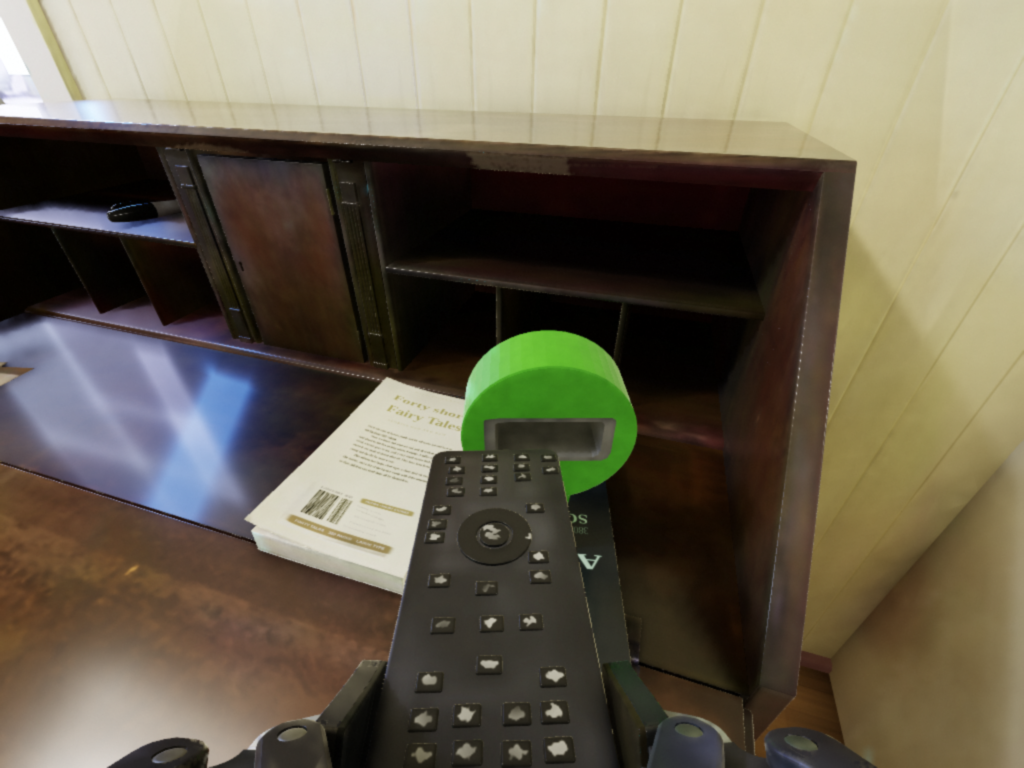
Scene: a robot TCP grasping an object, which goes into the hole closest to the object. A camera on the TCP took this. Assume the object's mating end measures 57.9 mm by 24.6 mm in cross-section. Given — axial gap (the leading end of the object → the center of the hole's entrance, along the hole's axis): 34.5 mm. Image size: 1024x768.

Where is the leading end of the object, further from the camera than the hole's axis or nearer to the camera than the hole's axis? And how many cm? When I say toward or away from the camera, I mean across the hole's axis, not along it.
1.51 cm nearer

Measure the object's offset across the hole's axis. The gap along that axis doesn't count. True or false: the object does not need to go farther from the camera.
False

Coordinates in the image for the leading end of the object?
[495, 468]

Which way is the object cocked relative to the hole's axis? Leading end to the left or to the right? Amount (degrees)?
1 degree left

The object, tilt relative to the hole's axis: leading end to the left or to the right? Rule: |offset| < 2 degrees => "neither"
neither

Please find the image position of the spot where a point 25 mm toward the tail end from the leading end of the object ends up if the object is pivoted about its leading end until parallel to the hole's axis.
[494, 510]

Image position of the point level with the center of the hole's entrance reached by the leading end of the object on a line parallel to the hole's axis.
[497, 421]

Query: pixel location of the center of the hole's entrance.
[548, 440]

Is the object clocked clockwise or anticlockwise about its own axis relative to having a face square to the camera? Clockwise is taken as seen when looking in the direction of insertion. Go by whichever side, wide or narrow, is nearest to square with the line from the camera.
Anticlockwise

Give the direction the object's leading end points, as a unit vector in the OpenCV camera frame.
[-0.03, -0.45, 0.89]

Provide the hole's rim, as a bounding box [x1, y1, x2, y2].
[494, 421, 605, 457]

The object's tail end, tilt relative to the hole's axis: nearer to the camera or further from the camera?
Nearer

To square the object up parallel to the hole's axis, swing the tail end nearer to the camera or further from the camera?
Further

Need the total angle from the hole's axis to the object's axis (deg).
9
